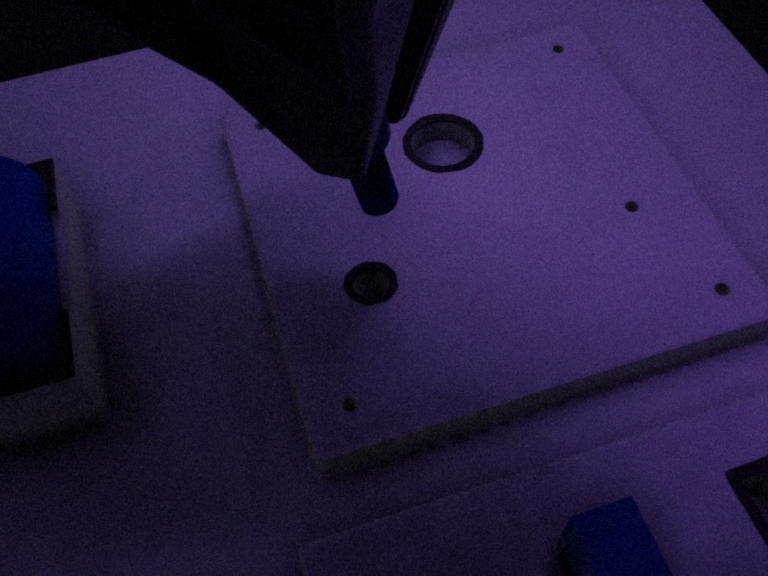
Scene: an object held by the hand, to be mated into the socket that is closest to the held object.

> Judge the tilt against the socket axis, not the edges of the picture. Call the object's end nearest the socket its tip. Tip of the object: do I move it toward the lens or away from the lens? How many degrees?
Toward the lens, 4°

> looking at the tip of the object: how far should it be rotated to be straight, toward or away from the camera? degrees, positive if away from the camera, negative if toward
-4°

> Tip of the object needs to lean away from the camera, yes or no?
No

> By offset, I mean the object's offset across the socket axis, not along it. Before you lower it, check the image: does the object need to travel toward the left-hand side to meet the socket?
Yes

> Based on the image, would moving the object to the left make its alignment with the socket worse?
No

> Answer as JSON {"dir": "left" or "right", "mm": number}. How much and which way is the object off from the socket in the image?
{"dir": "right", "mm": 3.7}

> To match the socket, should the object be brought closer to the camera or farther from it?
Closer

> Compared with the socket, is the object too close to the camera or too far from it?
Too far

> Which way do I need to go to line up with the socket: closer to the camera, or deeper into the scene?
Closer to the camera.

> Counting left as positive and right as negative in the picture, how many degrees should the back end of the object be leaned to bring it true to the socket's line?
-9°

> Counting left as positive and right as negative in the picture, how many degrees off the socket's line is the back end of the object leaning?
9°
